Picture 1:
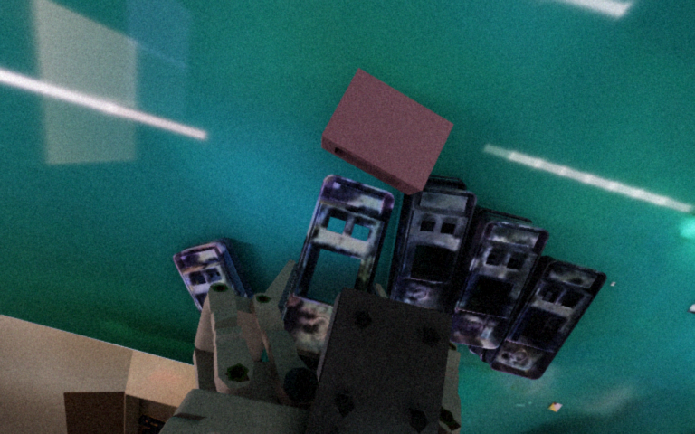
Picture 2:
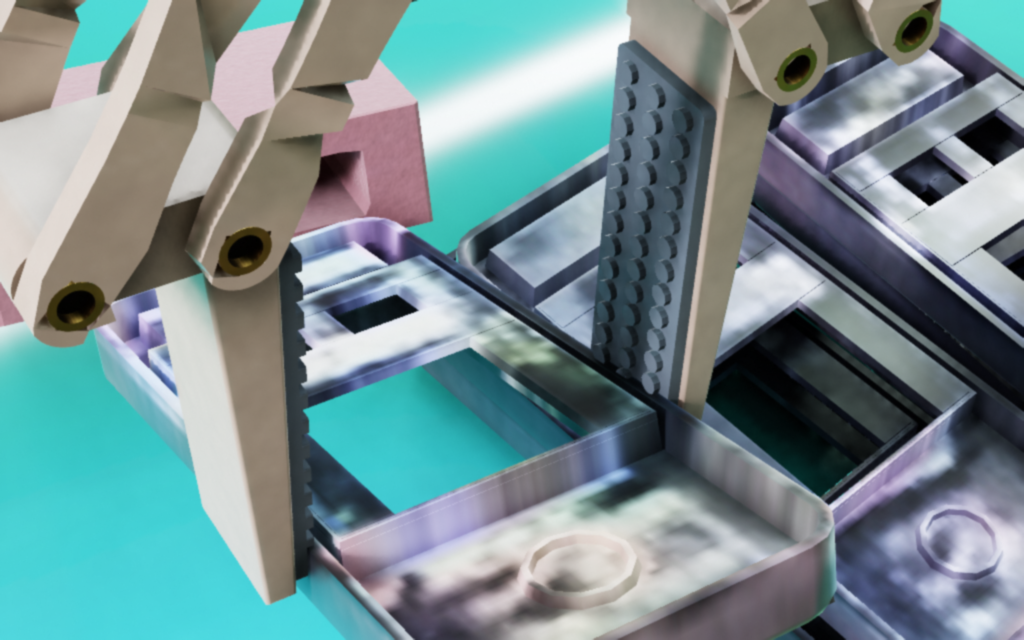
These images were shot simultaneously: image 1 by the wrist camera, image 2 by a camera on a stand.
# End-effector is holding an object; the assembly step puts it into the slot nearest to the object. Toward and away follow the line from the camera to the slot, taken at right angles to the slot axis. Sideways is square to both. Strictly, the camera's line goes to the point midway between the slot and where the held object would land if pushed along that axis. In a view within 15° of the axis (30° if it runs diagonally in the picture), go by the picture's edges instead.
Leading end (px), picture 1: [360, 184]
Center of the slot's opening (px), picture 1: [368, 168]
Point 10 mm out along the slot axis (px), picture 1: [362, 180]
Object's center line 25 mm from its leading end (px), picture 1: [351, 215]
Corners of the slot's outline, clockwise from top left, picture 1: [335, 146], [404, 185], [398, 188], [334, 152]
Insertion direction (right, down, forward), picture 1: [0.45, -0.88, 0.11]
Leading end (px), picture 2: [239, 288]
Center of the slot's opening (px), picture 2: [212, 217]
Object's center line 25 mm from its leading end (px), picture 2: [300, 339]
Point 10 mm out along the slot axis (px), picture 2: [225, 239]
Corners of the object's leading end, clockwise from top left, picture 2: [96, 303], [361, 215], [370, 274], [111, 365]
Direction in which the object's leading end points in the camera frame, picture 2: [-0.51, -0.34, 0.79]
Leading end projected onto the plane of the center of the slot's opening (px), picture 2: [225, 262]
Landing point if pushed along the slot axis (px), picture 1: [366, 171]
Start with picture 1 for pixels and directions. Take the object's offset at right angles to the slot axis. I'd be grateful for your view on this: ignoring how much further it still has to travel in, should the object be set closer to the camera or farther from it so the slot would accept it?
closer
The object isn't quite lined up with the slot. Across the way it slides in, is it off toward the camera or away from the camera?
away
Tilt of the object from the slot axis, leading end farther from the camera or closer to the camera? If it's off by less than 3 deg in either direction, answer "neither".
neither
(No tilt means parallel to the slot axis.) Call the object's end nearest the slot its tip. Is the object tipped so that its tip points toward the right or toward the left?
Its tip points toward the left.
